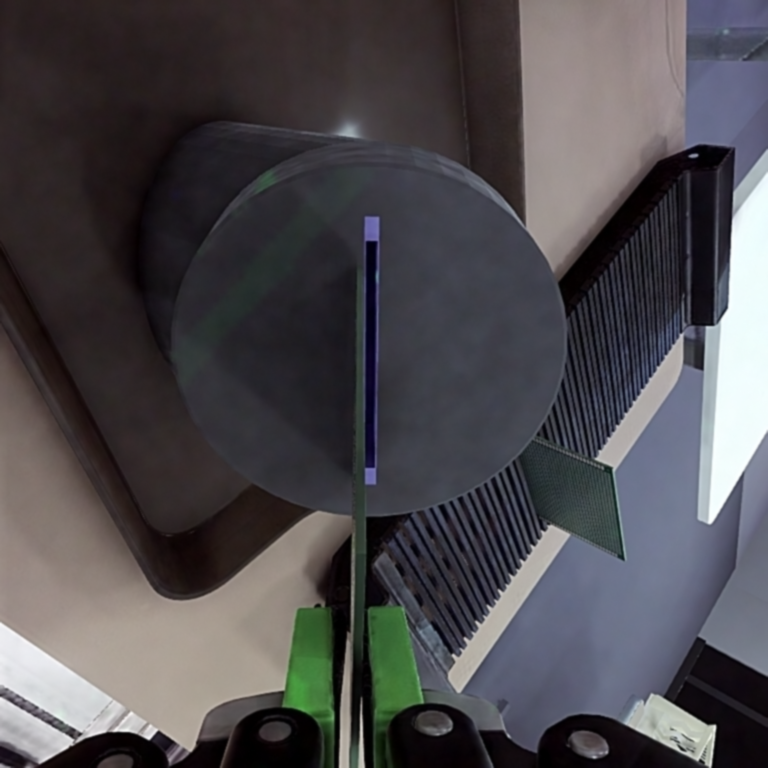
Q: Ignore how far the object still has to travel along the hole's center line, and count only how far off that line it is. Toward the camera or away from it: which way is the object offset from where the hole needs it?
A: Away

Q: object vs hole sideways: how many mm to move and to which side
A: 4.5 mm, right

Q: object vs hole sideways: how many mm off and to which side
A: 4.5 mm, left

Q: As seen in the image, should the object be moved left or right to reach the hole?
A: Right
